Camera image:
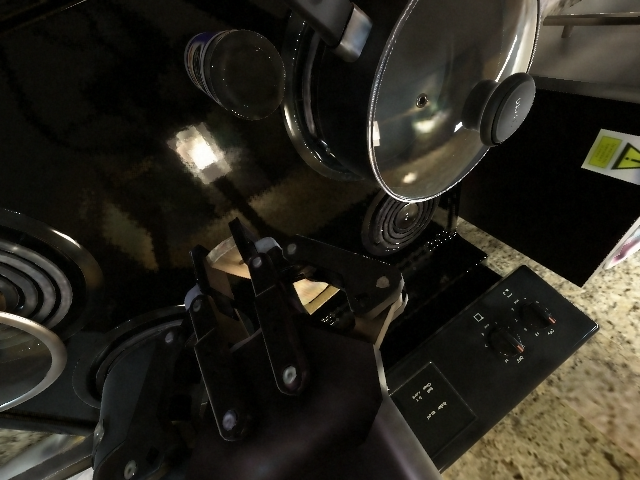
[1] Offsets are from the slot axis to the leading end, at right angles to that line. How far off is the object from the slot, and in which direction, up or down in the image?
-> 4.9 mm down
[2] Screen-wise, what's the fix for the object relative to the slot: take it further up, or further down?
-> Take it further up on the screen.
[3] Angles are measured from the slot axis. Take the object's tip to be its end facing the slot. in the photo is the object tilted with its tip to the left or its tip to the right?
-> right
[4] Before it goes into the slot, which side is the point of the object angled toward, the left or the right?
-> It's angled toward the right.
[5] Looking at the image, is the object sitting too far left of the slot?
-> Yes
